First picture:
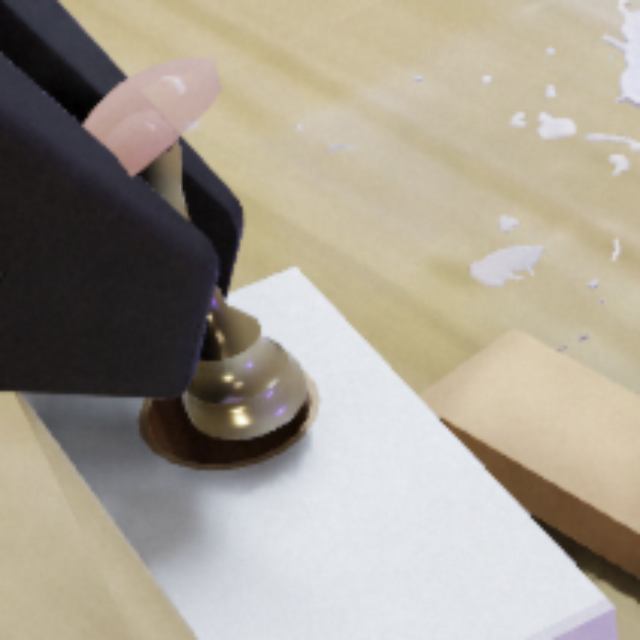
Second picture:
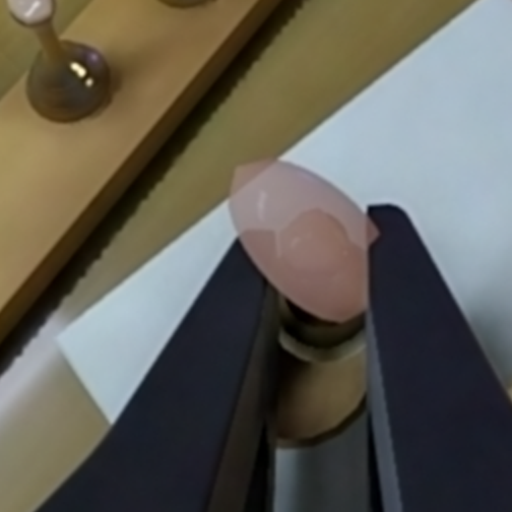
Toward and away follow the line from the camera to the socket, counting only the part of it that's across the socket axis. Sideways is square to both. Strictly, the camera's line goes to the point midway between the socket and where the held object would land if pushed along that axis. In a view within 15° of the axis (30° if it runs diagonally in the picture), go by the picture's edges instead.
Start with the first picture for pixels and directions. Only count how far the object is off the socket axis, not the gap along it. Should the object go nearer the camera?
No
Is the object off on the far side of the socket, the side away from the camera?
No
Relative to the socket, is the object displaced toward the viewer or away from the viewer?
Toward the viewer
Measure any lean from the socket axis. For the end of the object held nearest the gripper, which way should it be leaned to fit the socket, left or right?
right
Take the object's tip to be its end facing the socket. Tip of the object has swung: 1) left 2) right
2
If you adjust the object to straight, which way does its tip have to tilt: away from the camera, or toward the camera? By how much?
Away from the camera, 3 degrees
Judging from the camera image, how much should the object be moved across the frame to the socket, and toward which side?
2.0 mm toward the left
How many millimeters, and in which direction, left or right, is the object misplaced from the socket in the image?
2.0 mm, right
